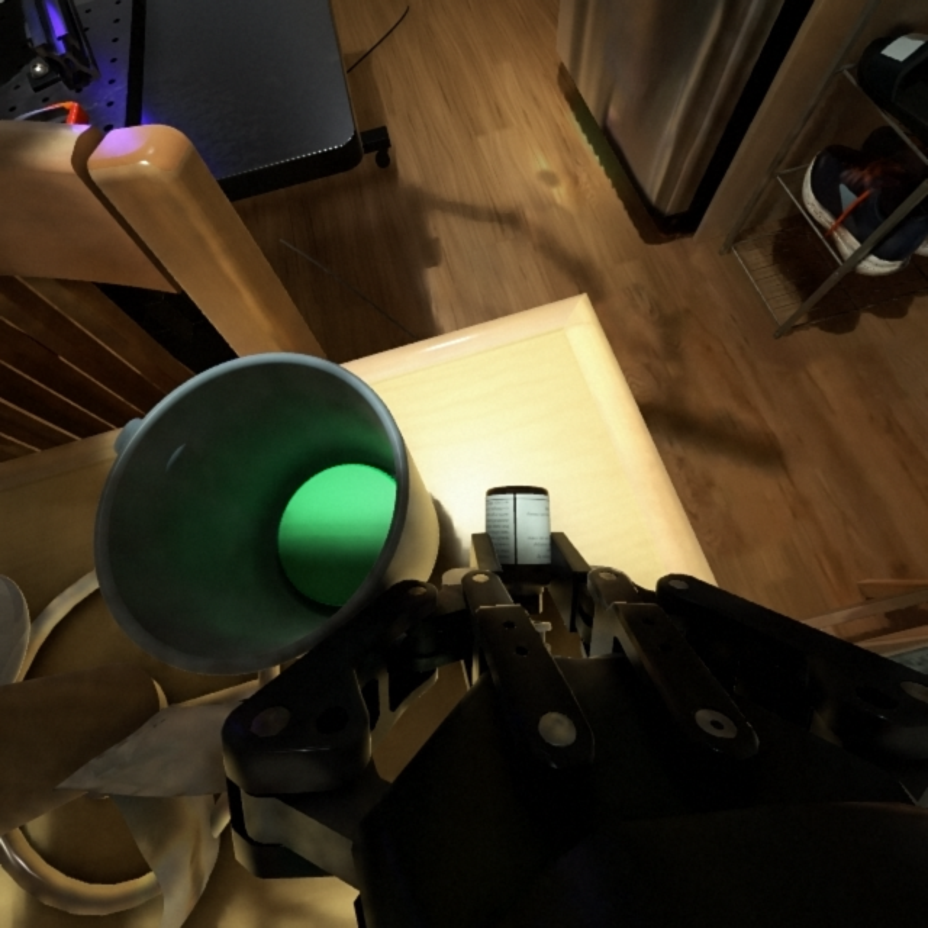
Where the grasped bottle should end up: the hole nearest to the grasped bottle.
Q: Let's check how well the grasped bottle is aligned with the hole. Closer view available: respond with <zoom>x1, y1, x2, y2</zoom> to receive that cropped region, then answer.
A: <zoom>400, 440, 640, 680</zoom>
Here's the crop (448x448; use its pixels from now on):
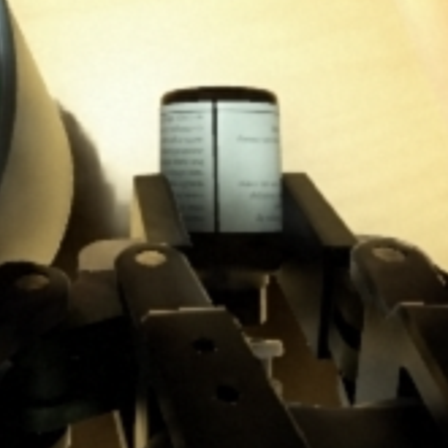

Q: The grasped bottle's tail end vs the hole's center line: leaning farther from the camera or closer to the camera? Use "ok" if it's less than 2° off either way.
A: closer

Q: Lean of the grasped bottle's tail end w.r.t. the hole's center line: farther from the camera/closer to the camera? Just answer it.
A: closer

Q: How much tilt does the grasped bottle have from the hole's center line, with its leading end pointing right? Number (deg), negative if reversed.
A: -0.6

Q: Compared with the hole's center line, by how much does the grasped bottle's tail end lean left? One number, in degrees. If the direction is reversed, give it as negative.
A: -0.6

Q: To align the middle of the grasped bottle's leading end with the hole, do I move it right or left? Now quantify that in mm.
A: 0.0 mm

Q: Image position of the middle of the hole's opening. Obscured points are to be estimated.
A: [222, 340]

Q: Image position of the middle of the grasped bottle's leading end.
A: [222, 319]

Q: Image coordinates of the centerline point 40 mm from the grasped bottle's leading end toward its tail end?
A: [218, 125]

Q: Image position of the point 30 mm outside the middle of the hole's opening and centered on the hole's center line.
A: [218, 198]

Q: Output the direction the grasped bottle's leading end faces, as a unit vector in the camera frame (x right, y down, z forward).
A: [0.00, 0.98, -0.18]

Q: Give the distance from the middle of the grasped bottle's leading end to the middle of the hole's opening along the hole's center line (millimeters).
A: 4.5 mm

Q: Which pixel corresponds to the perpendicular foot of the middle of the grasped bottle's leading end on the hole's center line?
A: [222, 318]

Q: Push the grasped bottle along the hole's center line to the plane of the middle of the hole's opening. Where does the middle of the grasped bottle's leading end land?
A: [223, 342]
